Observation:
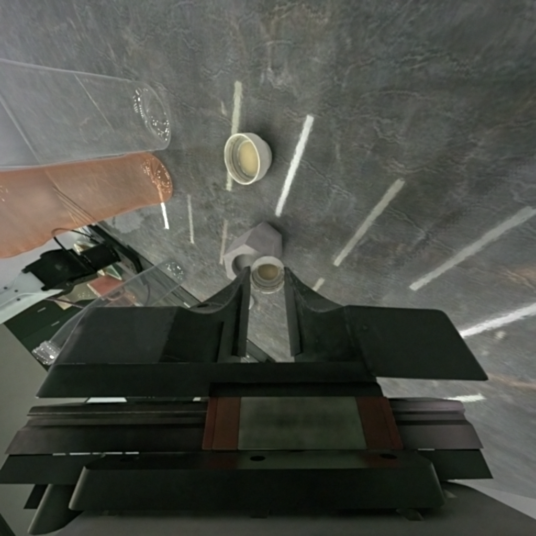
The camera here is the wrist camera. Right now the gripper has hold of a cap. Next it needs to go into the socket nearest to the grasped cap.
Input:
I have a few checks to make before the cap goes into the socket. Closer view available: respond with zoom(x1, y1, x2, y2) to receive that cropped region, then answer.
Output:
zoom(190, 190, 340, 340)
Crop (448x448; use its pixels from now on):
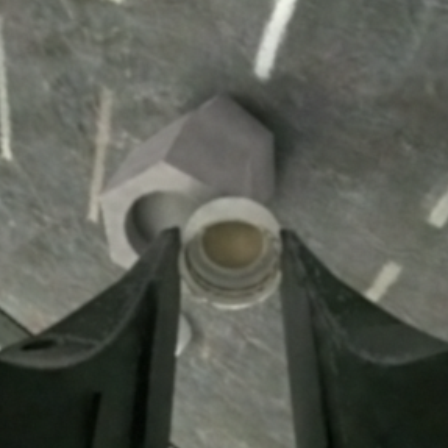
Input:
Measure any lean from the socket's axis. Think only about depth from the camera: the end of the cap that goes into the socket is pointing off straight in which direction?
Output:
Away from the camera
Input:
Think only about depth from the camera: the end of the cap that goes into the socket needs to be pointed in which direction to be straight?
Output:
Toward the camera
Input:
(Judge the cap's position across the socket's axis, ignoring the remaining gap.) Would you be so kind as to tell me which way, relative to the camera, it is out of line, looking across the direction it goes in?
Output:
Toward the camera
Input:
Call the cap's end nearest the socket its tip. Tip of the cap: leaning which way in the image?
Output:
Left
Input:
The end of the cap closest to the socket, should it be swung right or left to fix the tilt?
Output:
It should be swung right.
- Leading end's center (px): [232, 240]
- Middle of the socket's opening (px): [171, 233]
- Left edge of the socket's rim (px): [124, 217]
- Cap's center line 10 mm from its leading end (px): [232, 257]
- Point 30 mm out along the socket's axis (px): [145, 294]
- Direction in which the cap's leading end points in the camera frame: [0.01, -0.48, 0.88]
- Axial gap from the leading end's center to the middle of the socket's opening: 3 mm
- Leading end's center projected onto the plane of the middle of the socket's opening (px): [234, 233]
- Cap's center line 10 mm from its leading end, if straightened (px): [228, 259]
